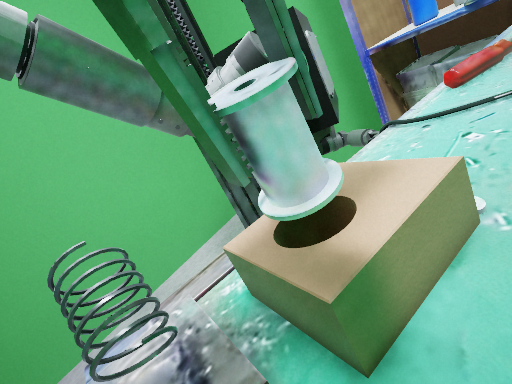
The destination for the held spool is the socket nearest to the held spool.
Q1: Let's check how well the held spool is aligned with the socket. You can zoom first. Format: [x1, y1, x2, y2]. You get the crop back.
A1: [170, 40, 420, 290]
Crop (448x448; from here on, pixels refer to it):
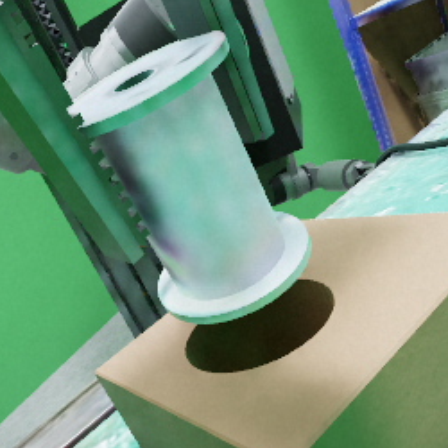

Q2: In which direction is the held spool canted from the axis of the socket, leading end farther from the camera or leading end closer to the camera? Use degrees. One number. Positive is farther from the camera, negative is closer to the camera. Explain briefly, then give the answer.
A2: If it were straight, the held spool would be seen about 69° from end-on
It's seen about 57° from end-on
Its top leans 69 - 57 = 12° closer to the camera, so its leading end points farther from the camera
=> +12
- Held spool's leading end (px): (232, 266)
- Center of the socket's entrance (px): (256, 321)
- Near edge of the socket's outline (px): (274, 361)
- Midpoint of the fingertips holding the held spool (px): (190, 188)
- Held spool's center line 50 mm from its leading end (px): (144, 95)
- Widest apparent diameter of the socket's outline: 160 px
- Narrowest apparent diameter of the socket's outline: 75 px
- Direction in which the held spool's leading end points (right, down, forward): [0.46, 0.74, 0.49]
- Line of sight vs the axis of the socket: 62°
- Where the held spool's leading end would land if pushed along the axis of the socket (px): (258, 320)
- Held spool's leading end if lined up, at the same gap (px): (230, 268)
